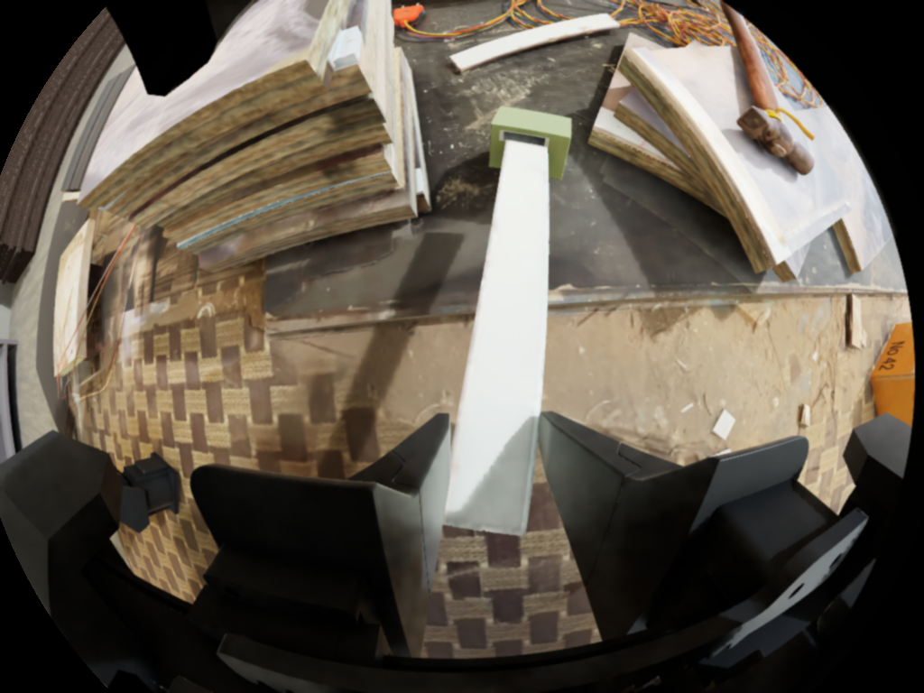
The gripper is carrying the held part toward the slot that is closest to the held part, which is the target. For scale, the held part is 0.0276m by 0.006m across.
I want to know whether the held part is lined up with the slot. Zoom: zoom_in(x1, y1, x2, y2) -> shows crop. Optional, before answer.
zoom_in(440, 90, 600, 250)
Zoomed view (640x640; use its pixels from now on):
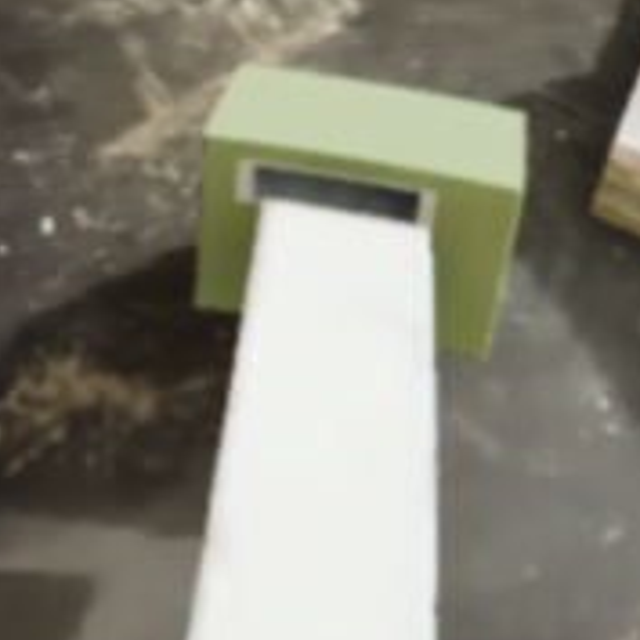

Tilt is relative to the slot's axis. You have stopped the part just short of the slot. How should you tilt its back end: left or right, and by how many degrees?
Left, 5°

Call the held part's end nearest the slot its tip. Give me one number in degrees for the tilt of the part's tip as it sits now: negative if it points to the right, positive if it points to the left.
+5°

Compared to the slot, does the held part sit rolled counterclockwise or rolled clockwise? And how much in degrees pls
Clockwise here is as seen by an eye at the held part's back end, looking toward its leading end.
3° clockwise

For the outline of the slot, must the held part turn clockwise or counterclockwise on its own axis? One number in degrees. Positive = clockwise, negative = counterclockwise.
-3

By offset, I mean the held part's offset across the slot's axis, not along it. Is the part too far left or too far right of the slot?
right

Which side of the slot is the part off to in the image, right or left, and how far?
Right, 3 mm

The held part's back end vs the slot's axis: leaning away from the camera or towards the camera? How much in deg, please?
0°

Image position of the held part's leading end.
(344, 226)

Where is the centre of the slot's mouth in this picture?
(335, 195)

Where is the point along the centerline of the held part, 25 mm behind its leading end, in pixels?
(339, 300)

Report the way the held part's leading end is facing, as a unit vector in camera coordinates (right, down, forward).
[0.17, -0.88, 0.45]

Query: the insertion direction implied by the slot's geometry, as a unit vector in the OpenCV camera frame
[0.25, -0.85, 0.46]

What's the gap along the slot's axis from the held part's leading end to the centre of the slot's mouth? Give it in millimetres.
12 mm

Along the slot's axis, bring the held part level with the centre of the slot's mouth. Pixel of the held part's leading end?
(351, 197)

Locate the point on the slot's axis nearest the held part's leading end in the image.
(327, 223)
